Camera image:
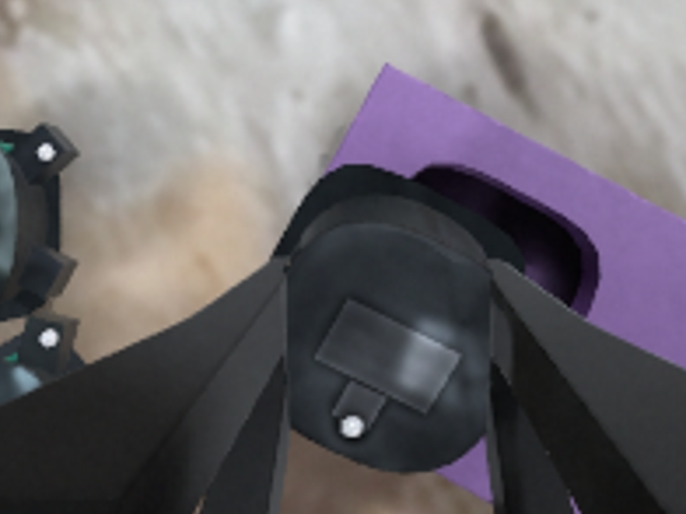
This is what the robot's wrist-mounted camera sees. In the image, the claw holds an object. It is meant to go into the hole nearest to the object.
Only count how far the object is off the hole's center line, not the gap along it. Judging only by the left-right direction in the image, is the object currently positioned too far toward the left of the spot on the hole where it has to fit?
Yes
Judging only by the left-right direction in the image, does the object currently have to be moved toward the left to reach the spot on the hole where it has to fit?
No
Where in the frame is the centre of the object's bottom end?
(382, 297)
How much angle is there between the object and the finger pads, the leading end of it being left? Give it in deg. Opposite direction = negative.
0
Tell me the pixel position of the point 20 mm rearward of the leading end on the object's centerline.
(381, 362)
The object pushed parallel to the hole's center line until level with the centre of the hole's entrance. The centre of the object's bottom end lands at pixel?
(383, 291)
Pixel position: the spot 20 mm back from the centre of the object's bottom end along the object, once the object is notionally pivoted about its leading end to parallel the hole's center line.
(381, 310)
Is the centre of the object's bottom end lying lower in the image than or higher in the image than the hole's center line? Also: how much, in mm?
Higher, 0.7 mm
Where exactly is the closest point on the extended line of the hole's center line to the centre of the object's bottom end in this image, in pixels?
(475, 302)
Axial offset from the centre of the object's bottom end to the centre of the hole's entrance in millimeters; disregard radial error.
Can't tell exactly when looking along the axis: about 8 to 25 mm. A look from the side would settle it.
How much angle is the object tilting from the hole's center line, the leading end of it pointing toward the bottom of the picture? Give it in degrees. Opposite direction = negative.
-20
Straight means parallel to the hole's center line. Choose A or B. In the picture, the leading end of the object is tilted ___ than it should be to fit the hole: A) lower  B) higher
B
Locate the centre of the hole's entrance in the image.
(468, 296)
